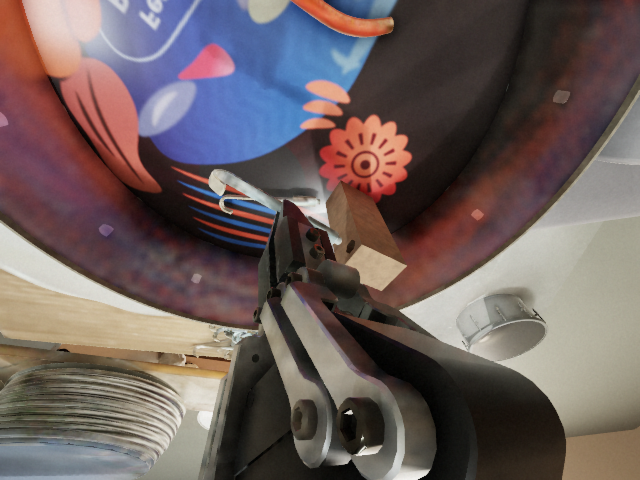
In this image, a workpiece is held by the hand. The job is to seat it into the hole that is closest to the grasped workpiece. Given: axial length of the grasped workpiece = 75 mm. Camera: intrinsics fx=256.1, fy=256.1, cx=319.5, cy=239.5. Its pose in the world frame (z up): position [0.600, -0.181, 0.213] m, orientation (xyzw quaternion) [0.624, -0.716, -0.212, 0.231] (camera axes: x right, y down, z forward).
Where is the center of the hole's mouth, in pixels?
(350, 246)

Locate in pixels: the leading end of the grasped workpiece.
(340, 241)

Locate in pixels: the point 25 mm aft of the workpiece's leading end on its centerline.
(302, 220)

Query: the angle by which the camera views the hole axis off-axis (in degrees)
63

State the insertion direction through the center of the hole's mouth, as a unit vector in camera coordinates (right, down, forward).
[0.85, 0.38, 0.35]

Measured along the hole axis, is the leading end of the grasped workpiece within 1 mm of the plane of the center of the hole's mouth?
no

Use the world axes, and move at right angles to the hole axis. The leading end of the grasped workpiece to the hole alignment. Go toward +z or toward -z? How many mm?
5 mm -z

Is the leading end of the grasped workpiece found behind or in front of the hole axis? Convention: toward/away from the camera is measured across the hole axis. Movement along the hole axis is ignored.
in front

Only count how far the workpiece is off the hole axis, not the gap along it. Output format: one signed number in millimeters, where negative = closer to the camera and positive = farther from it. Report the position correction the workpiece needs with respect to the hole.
6

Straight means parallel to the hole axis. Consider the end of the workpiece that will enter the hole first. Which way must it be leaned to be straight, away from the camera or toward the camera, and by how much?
Away from the camera, 8°

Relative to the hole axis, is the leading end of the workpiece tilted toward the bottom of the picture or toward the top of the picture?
down

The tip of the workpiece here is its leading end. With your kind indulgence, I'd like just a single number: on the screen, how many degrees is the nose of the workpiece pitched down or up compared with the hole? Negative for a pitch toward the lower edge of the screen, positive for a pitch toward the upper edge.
-4°

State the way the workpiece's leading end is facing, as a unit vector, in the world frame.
[-0.61, -0.78, 0.16]

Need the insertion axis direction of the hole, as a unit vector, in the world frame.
[-0.61, -0.79, 0.00]

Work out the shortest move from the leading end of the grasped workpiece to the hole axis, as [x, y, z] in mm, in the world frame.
[-2.4, 1.9, -5.4]
